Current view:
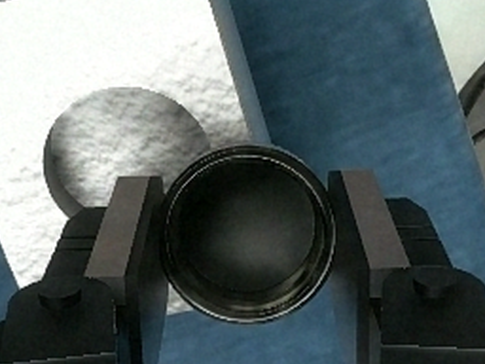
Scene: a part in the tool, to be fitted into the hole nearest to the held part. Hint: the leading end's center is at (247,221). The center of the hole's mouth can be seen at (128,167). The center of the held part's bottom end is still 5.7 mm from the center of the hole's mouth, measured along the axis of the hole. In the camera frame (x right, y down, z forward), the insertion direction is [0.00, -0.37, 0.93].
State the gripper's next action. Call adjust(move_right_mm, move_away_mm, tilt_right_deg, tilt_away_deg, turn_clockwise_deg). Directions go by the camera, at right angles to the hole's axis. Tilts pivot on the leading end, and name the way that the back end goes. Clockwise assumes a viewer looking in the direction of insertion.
adjust(-20.4, -4.2, 2, 16, 0)
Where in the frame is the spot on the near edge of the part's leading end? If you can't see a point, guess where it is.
(259,139)
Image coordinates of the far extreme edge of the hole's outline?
(120,242)
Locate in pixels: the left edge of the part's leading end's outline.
(165,210)
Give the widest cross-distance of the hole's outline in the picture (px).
173 px
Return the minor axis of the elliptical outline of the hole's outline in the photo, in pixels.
155 px
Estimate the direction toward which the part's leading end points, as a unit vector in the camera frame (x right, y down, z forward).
[0.00, -0.09, 1.00]
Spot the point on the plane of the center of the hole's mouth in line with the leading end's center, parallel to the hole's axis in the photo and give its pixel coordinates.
(247,205)
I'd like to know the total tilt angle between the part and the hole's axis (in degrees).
16 degrees
